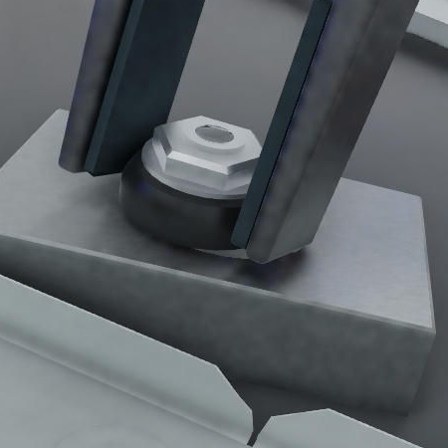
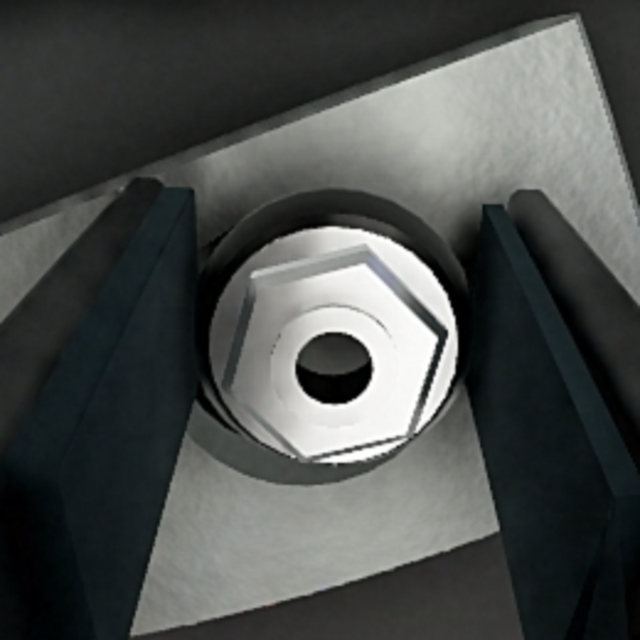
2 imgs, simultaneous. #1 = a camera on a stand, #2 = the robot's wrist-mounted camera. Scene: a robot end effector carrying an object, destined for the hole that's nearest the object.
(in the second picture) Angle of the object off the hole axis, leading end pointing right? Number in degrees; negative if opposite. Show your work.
Leading end at (332, 324)
10 mm back along its center line: (333, 352)
If it were straight, that would be at (335, 358)
The difference has a component of 1.9 px left
At about 10.55 px/mm, that's 1.9 / 10.55 = 0.2 mm
Its back end leans asin(0.2 / 10) = 1° that way, so its leading end points right
Answer: 1

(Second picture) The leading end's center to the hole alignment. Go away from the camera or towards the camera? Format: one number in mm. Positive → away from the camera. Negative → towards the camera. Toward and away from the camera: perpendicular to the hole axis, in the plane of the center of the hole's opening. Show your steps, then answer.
The second picture: leading end at (332, 324), hole at (302, 358)
The first picture: leading end at (201, 205), hole at (226, 214)
Let g be the gap along the axis, d the offset away from the second picture's camera, and s the offset to the right in the second picture
s ≈ 3.4 mm
In the second picture it looks -3.7 mm out along the axis: 0.37 g + 0.93 d - 0.05 s = -3.7
In the first picture it looks 0.5 mm out along the axis: 0.9 g + 0.41 d + 0.16 s = 0.5
Solving: g = 2.1 mm, d = -4.6 mm
Answer: 4.6

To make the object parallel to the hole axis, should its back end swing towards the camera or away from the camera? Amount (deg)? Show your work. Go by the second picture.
If it were straight, the object would be seen about 19° from end-on
It's seen about 15° from end-on
Its back end leans 19 - 15 = 4° towards the camera, so its leading end points away from the camera
Answer: away, 4 deg
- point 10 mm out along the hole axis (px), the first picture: (236, 166)
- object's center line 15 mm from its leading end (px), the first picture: (214, 134)
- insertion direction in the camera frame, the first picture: [-0.25, 0.87, 0.42]
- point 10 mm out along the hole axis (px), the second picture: (302, 394)
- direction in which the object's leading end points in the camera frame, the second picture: [0.00, -0.07, 1.00]
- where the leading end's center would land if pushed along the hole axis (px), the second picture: (331, 318)
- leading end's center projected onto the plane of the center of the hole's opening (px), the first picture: (199, 215)
